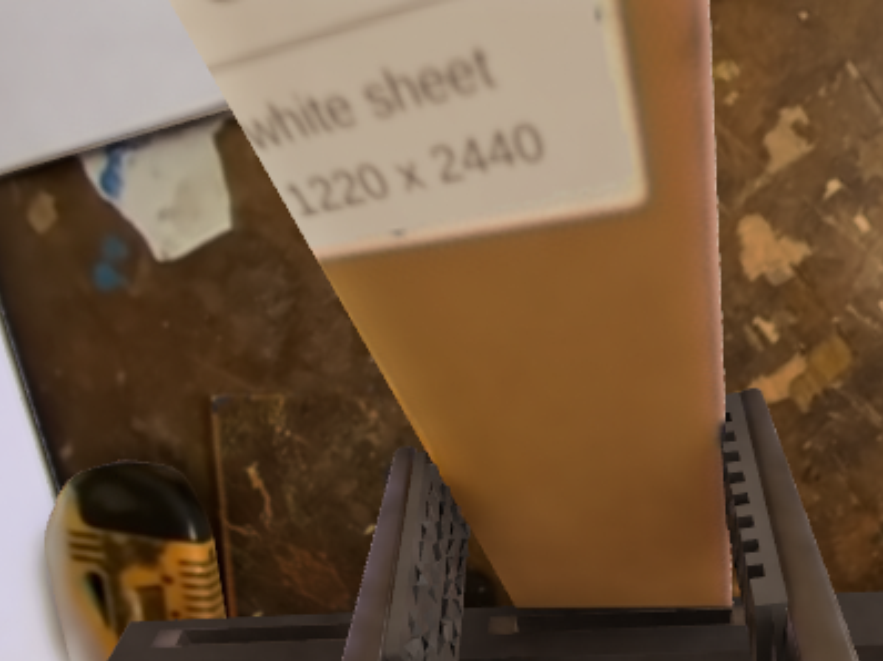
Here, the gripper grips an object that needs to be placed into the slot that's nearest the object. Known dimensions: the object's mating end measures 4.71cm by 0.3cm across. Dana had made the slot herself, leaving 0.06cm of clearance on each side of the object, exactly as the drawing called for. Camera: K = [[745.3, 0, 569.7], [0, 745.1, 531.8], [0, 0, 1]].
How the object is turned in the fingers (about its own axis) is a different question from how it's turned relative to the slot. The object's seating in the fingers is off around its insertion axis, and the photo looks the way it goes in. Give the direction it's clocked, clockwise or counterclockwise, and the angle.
clockwise, 8°

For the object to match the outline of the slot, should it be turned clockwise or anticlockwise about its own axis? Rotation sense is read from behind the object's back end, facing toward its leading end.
anticlockwise

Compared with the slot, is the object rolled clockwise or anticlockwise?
clockwise

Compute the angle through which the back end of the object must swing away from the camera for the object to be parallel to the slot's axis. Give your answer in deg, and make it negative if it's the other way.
13

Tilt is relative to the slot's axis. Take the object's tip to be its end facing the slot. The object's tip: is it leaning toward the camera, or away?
away

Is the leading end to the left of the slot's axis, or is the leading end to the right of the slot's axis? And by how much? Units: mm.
0.0 mm

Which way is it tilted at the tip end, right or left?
right

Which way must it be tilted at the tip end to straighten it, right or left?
left
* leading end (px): (621,602)
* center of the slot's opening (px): (622,620)
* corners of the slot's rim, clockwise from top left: (515,617), (731,608), (734,623), (514,632)
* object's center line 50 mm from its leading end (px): (577,457)
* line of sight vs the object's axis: 29°
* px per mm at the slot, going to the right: 4.5
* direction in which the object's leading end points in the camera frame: [0.20, 0.55, 0.81]
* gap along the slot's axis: 6.0 mm
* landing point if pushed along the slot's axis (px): (622,620)
